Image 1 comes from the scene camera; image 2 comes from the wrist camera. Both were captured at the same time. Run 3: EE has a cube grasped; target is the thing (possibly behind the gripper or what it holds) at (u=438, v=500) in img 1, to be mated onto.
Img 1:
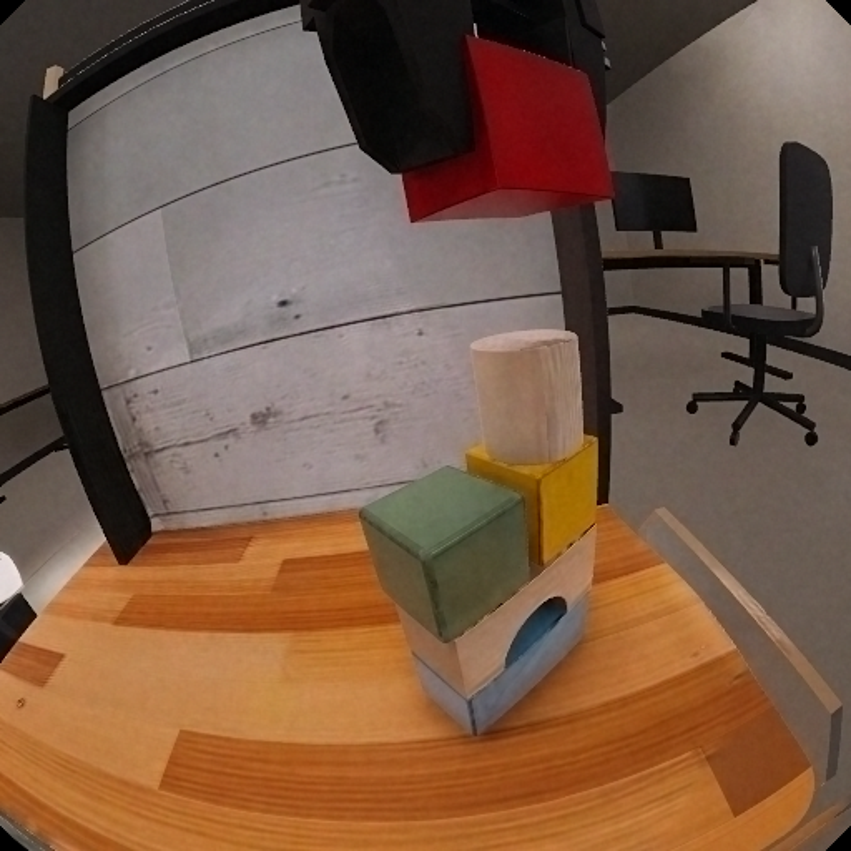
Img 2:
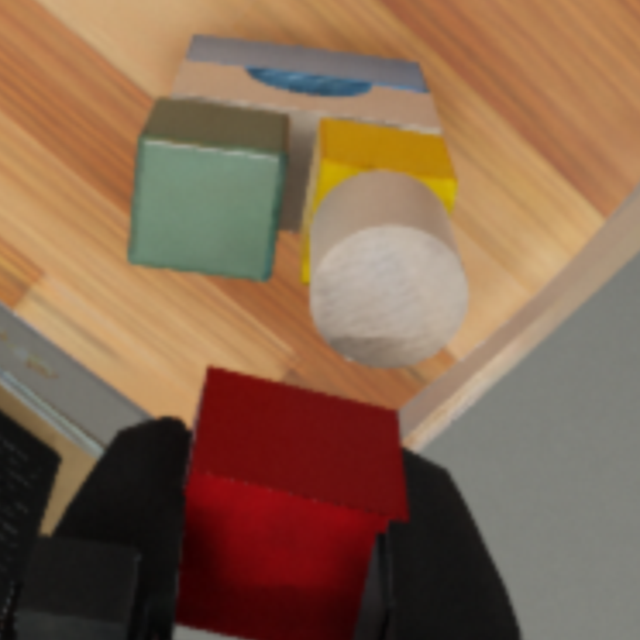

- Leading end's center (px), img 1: (512, 206)
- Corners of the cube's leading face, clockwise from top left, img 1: (409, 223), (499, 188), (615, 198), (519, 217)
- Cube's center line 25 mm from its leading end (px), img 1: (489, 95)
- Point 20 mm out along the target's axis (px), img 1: (424, 421)
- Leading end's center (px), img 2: (280, 460)
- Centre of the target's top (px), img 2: (205, 212)
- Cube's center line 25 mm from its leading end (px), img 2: (275, 556)
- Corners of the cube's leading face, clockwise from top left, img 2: (207, 364), (398, 410), (347, 547), (169, 506)
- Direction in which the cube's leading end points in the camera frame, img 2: [0.00, -0.46, 0.89]
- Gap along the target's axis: 62 mm
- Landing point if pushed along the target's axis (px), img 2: (286, 293)
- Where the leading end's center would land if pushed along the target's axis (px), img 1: (541, 486)
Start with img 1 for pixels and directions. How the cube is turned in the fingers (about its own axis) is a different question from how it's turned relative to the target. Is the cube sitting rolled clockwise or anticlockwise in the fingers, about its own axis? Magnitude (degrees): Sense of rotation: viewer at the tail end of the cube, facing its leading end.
Clockwise, 7 degrees
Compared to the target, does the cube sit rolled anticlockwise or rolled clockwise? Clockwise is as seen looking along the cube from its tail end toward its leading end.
Clockwise
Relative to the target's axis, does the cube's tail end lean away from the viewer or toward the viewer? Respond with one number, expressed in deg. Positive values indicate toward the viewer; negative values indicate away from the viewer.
1
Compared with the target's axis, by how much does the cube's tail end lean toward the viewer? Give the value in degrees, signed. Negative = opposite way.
1
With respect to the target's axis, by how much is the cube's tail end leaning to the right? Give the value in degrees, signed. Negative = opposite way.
0
